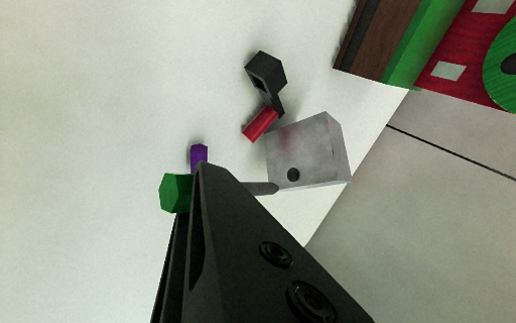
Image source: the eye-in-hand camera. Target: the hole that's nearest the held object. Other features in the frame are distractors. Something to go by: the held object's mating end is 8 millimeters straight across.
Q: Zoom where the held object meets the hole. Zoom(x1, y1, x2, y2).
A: zoom(210, 130, 320, 240)
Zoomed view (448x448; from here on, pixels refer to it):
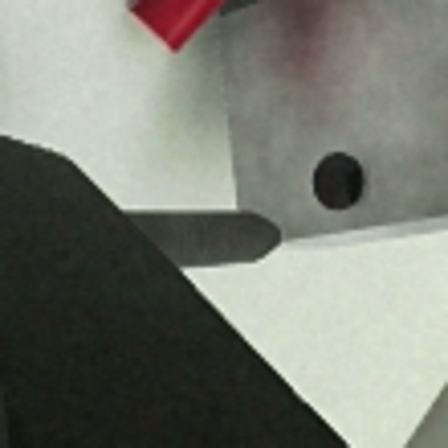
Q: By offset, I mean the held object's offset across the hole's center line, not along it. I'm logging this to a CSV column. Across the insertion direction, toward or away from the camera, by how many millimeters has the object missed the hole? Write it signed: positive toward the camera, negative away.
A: 2.7
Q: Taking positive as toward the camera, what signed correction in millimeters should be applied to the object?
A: -2.7 mm
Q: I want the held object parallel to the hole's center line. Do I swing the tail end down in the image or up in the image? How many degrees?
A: Up, 2°
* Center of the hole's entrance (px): (337,181)
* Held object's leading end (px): (270,236)
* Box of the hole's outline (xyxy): [312, 152, 364, 210]
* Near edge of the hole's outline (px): (364,182)
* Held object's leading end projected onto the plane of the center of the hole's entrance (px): (348,237)
